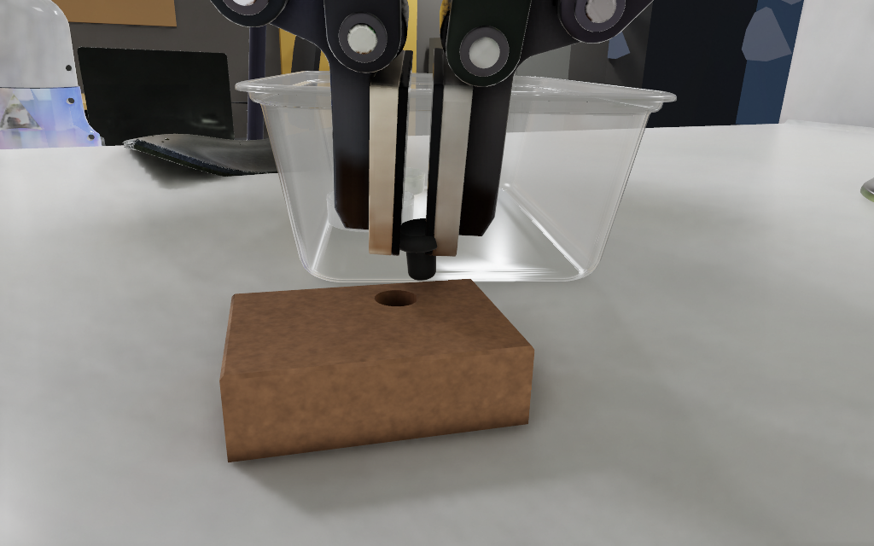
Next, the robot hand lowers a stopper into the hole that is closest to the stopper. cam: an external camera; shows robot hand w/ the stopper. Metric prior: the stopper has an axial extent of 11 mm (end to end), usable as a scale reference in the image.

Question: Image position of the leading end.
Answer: x=422, y=275
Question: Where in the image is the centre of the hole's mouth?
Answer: x=396, y=298
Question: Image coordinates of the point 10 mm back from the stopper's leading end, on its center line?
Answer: x=419, y=232
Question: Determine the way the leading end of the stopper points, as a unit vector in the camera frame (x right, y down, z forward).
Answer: [0.04, 0.87, 0.49]
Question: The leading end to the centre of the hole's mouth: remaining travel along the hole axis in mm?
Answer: 2.6 mm
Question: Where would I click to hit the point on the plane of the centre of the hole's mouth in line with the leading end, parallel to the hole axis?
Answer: x=422, y=286
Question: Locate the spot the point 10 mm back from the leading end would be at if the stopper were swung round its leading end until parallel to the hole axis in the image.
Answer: x=423, y=229
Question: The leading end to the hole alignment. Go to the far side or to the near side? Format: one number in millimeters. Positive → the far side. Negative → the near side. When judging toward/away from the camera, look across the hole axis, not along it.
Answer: -6.7
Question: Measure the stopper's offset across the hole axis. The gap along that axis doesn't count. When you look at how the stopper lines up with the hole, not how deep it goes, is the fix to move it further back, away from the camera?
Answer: No
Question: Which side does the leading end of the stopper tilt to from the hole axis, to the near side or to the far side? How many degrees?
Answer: Far side, 10.2°
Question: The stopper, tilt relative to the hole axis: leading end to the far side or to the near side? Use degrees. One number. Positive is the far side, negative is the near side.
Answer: 10.2
